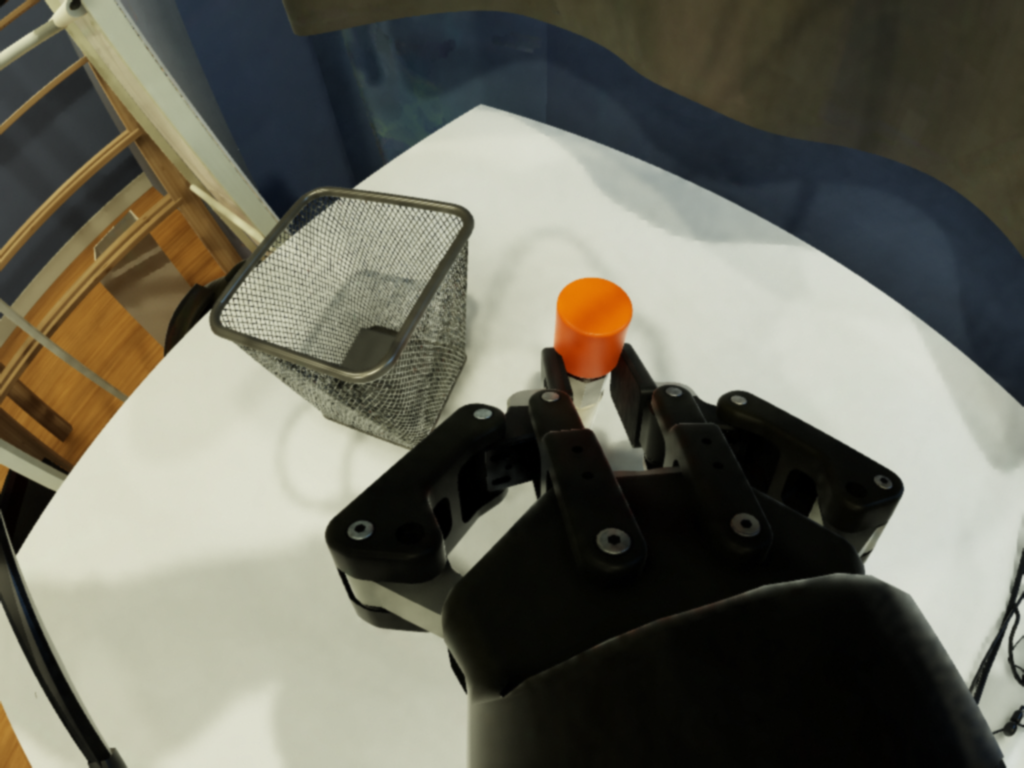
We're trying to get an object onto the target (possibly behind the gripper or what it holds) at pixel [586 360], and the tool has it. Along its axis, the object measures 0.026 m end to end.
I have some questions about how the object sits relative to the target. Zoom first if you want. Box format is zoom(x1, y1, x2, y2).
zoom(520, 280, 660, 420)
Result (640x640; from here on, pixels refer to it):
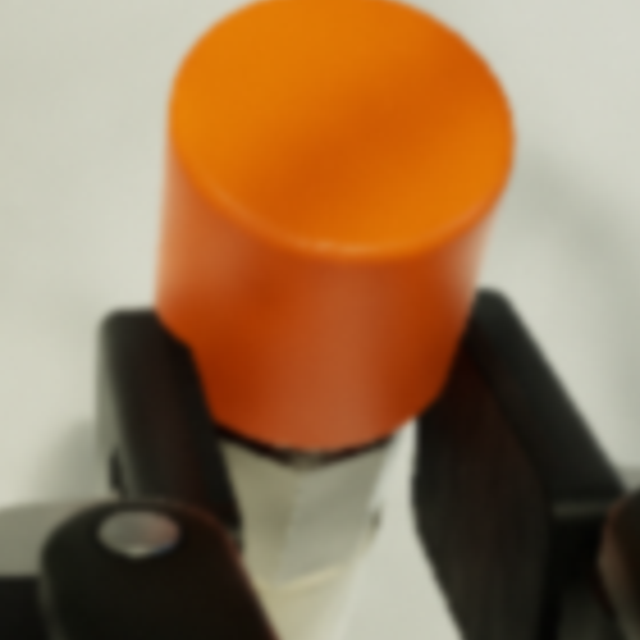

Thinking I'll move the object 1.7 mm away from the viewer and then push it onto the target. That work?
Not yet. That move goes the wrong way. Shift the object 1.7 mm toward the viewer. Then push it straight on.
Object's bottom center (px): (306, 322)
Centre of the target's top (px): (303, 366)
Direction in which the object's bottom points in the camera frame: [0.03, 0.49, 0.87]
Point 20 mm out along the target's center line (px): (331, 222)
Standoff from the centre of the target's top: 3.7 mm
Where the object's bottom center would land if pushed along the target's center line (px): (301, 347)
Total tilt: 1°
